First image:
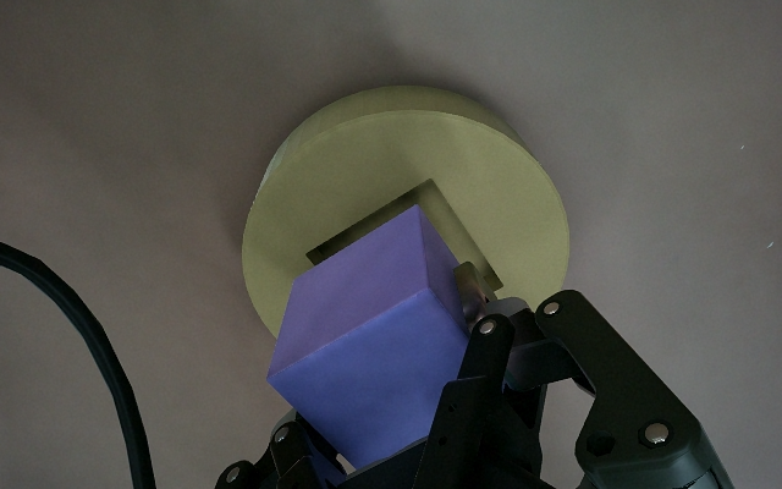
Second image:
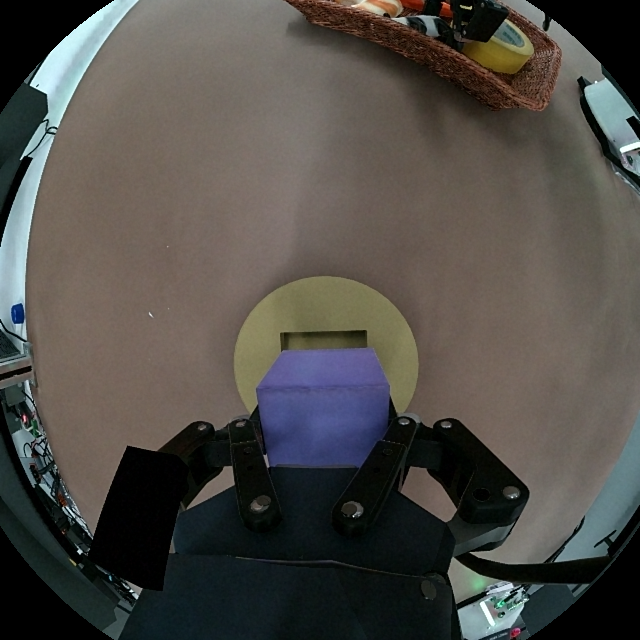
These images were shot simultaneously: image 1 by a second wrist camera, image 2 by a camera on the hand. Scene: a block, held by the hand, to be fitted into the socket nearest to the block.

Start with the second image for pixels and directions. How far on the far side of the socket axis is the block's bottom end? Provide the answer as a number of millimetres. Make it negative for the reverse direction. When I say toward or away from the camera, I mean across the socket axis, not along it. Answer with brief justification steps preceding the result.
The second image: leading end at [329, 391], socket at [324, 374]
The first image: leading end at [395, 296], socket at [407, 270]
Let g be the gap along the axis, d the offset away from the second image's camera, and s the offset to the right in the second image
s ≈ 4.6 mm
In the second image it looks 11.4 mm out along the axis: 0.32 g + 0.95 d - 0.03 s = 11.4
In the first image it looks 10.0 mm out along the axis: 0.55 g - 0.79 d + 0.27 s = 10.0
Solving: g = 22.5 mm, d = 4.6 mm
Answer: 4.6
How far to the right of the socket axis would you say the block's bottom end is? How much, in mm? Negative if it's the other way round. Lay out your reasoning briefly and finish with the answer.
Leading end at [329, 391], socket at [324, 374]
Gap along the axis ≈ 22.4 mm
Pushed straight in, it lands at [330, 380]
Its miss has a component of 6.0 px right
Scale that way ≈ 1.3 px/mm
Offset = 6.0 / 1.3 = 4.6 mm
Answer: 4.6
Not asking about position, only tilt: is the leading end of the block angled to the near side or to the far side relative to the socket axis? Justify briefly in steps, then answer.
If it were straight, the block would be seen about 22° from end-on
It's seen about 26° from end-on
Its rear end leans 26 - 22 = 4° to the far side, so its leading end points to the near side
Answer: Near side
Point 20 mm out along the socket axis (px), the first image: [410, 296]
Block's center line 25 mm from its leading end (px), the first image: [397, 332]
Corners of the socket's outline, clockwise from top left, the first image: [304, 254], [431, 177], [504, 286], [387, 348]
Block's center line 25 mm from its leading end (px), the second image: [327, 408]
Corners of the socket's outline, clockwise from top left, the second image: [279, 332], [367, 329], [366, 411], [285, 412]
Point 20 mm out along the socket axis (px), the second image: [323, 383]
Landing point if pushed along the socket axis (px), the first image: [393, 266]
